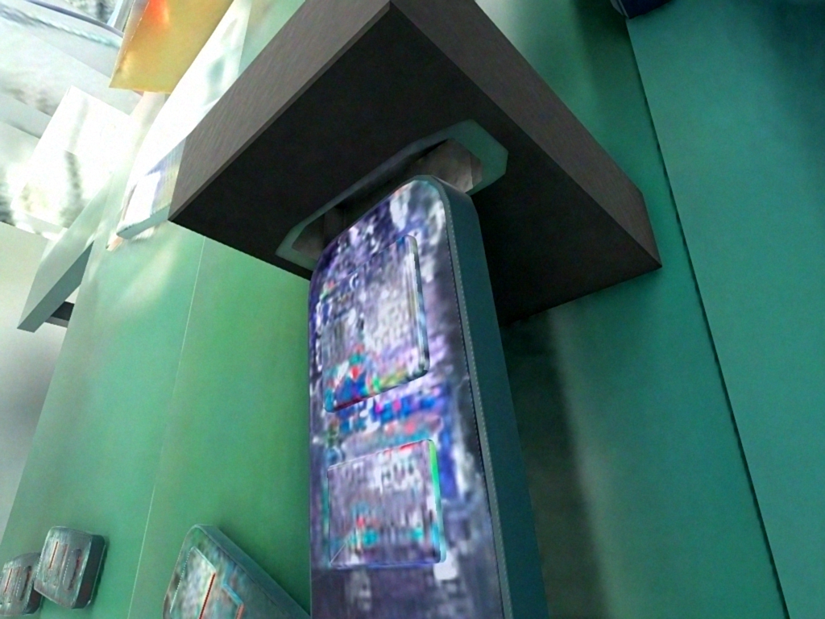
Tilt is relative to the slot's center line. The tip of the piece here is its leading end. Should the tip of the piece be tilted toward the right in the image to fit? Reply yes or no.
yes
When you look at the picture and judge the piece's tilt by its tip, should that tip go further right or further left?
The tip should go further right.
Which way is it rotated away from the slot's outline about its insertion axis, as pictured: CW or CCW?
CCW
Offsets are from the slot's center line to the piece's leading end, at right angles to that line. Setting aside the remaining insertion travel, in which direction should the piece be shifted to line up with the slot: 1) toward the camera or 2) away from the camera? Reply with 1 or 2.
2
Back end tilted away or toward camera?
away
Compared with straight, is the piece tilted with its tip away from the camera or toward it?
It's tilted with its tip toward the camera.
